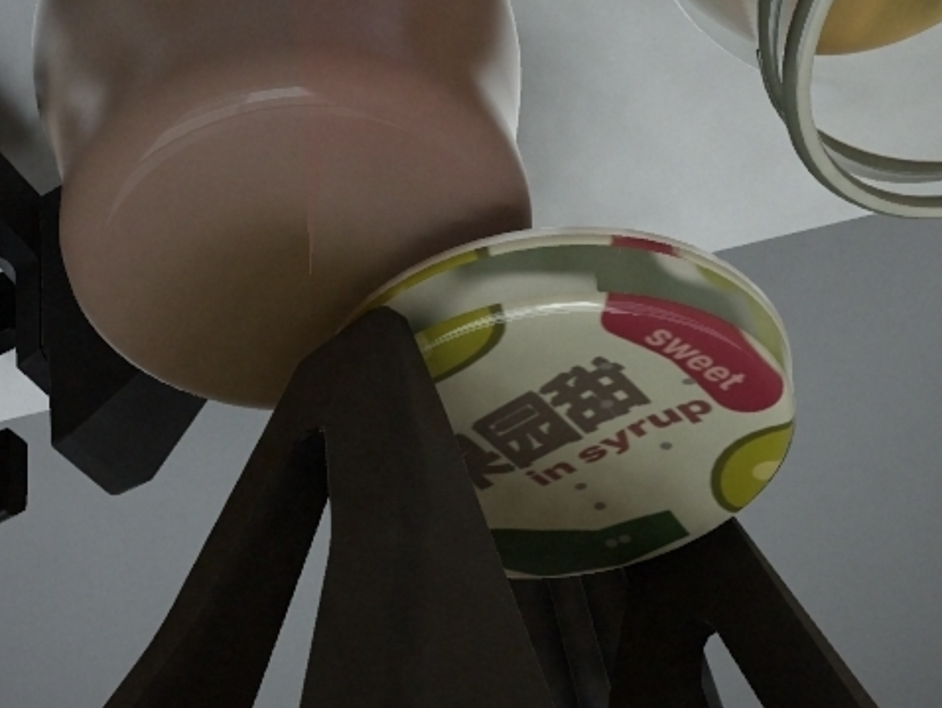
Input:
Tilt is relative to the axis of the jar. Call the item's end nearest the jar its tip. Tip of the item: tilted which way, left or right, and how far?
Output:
7° to the right
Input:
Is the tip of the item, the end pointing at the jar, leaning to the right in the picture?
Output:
Yes
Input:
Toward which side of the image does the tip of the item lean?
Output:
Right
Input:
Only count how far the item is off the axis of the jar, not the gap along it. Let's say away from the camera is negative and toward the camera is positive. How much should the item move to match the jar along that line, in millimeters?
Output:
+21.5 mm
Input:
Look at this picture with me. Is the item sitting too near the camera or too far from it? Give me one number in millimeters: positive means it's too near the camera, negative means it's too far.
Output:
-21.5 mm
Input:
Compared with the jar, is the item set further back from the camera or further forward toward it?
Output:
Further back
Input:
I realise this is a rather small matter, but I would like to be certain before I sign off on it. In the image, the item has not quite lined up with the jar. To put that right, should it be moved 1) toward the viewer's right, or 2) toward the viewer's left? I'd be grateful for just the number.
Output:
2
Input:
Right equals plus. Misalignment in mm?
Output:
24.8 mm
